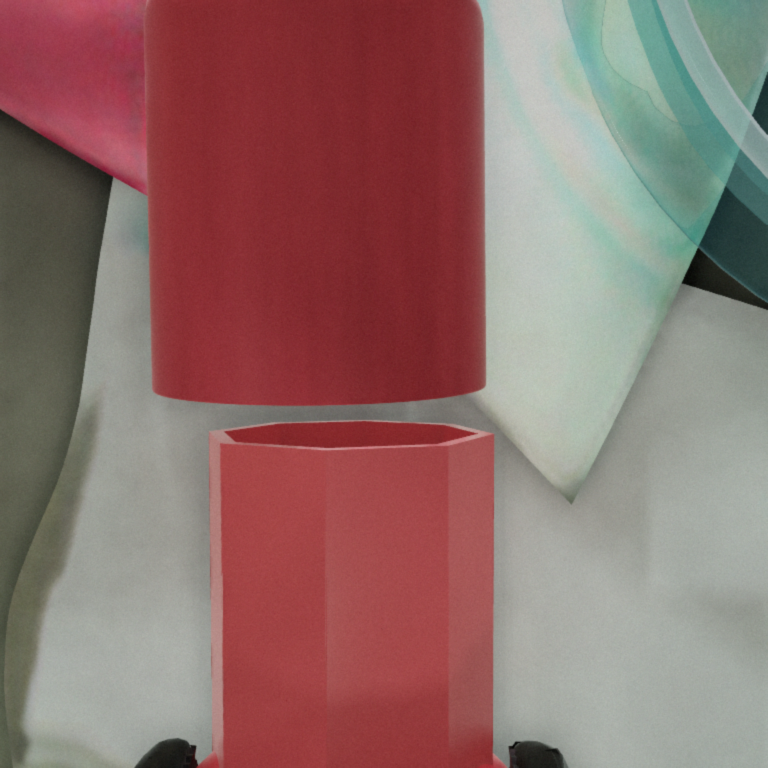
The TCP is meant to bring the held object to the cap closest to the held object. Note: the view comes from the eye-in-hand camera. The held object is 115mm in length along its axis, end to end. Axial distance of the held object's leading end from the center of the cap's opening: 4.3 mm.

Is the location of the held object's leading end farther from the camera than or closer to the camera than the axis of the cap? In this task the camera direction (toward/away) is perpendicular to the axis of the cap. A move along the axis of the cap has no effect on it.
Closer
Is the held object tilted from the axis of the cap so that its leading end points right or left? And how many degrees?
1° right
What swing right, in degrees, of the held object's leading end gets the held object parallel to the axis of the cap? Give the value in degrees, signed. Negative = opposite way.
-1
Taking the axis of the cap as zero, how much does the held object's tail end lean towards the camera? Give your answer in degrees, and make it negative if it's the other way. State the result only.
+3
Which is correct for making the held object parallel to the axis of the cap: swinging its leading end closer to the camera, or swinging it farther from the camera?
Closer
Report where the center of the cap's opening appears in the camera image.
x=321, y=385
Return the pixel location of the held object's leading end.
x=349, y=432
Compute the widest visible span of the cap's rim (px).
313
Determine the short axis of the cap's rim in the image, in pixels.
31
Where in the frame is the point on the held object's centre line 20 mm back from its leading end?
x=349, y=631
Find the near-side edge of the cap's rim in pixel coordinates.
x=319, y=404
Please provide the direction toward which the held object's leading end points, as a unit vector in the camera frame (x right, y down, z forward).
[0.00, -1.00, -0.05]
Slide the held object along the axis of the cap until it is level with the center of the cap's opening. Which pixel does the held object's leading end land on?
x=348, y=389
